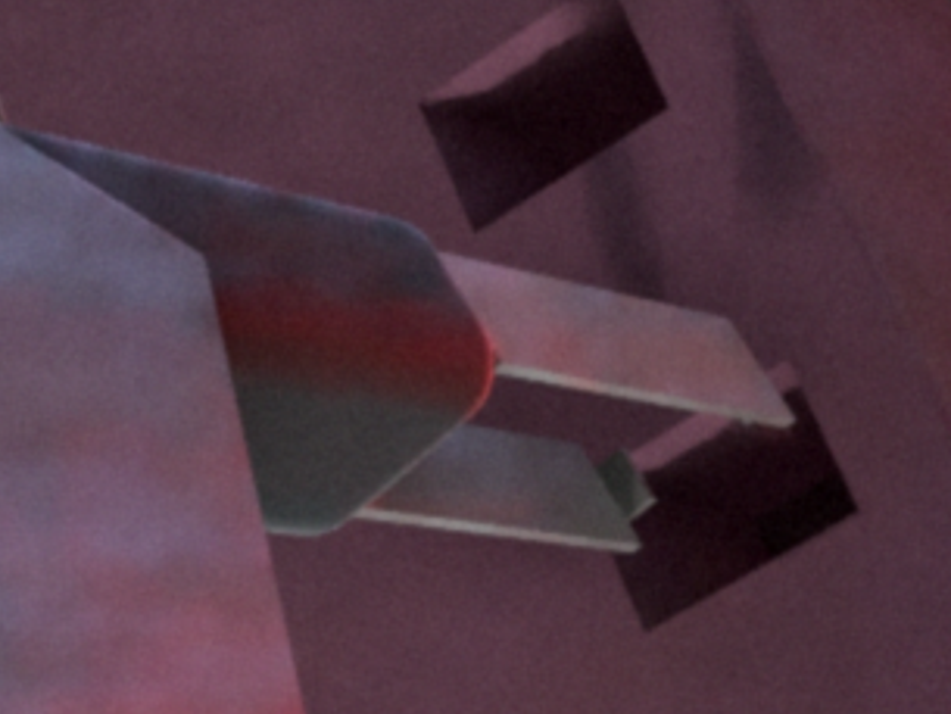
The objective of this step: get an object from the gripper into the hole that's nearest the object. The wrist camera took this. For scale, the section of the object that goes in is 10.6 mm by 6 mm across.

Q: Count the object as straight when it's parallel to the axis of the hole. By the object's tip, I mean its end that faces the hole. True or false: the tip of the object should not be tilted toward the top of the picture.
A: True

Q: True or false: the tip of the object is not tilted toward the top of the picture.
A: False

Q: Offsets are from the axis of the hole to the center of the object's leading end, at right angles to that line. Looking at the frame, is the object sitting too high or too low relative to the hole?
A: Too high

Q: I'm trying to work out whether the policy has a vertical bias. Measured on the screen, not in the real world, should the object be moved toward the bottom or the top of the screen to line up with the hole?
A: Bottom

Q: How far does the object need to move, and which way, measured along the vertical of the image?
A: 2.5 mm toward the bottom

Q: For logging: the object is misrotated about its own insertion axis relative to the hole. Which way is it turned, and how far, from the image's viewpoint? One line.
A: counterclockwise 8 degrees

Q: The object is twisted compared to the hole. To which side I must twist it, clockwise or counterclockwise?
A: Clockwise

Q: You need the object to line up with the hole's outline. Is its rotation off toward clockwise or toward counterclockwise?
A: It's off toward counterclockwise.
